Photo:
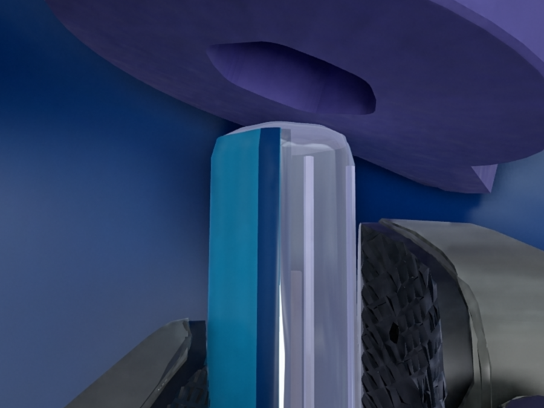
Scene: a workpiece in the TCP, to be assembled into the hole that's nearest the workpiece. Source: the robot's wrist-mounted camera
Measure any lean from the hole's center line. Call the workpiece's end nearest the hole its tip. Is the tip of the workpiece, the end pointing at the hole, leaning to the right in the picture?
No
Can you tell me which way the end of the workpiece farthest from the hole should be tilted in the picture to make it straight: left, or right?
Left
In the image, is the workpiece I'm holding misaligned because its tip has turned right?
No
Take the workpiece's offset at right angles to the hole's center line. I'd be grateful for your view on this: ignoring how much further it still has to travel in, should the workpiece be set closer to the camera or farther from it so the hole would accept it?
closer
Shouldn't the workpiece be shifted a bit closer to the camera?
Yes
